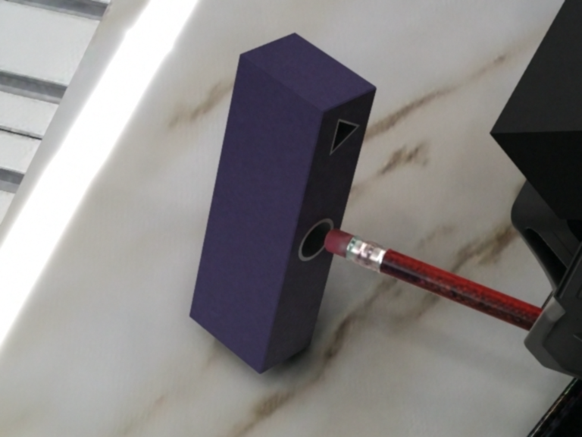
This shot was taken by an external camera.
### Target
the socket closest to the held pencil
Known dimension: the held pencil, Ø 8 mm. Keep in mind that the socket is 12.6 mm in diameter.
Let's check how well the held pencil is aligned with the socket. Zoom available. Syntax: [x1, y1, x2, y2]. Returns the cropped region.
[260, 170, 420, 330]
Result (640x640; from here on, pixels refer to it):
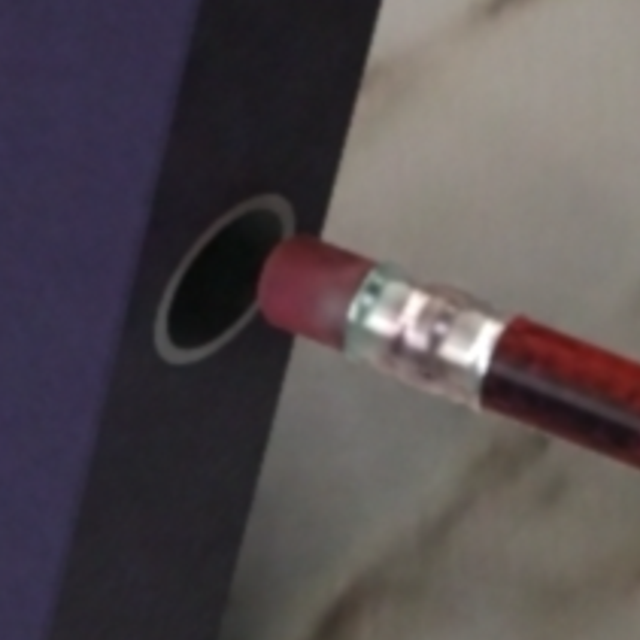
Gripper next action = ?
Tilt the held pencil's tail end 14° toward the bottom of the picture and 4° nearer to the camera, pivoting on its leading end. Move the held pencil 3 mm toward the bottom of the picture. Then push it straight in.
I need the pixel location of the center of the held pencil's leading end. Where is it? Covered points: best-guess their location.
(276, 273)
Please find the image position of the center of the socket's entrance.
(225, 279)
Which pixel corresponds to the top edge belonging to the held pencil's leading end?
(295, 229)
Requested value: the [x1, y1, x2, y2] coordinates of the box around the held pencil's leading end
[252, 228, 300, 318]
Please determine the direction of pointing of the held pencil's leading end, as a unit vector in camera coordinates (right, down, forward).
[-0.86, -0.34, 0.38]
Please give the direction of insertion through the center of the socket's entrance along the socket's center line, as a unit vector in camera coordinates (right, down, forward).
[-0.71, -0.53, 0.47]
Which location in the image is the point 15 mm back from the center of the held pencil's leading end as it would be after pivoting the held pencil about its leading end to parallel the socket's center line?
(422, 382)
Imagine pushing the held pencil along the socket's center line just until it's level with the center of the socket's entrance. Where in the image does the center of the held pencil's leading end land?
(240, 246)
